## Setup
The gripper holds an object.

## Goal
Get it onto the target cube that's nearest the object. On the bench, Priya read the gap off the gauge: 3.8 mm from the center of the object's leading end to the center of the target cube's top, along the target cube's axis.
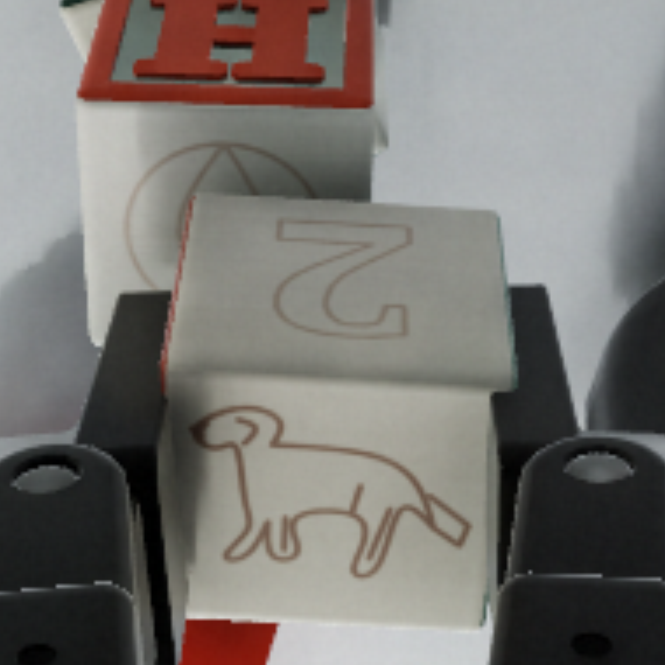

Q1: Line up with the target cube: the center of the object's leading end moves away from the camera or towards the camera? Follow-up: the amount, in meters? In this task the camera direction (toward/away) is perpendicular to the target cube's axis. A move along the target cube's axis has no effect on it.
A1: 0.0073 m towards
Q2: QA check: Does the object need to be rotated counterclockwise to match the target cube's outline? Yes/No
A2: Yes
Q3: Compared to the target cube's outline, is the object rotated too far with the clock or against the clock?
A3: with
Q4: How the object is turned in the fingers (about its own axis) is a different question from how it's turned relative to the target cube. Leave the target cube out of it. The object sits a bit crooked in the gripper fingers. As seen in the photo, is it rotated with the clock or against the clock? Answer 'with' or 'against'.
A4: with
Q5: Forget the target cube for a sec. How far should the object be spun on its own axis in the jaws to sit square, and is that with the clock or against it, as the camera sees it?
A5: 5.3 degrees against the clock
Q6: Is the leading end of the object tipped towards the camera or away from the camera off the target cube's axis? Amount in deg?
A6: 1.5° away
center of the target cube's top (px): [225, 234]
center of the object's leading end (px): [337, 321]
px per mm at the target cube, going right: 9.8
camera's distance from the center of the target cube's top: 18.8 cm
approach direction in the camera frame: [0.02, -0.57, 0.82]
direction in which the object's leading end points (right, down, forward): [0.02, -0.54, 0.84]
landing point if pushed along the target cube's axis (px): [337, 300]
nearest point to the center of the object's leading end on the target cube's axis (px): [223, 253]
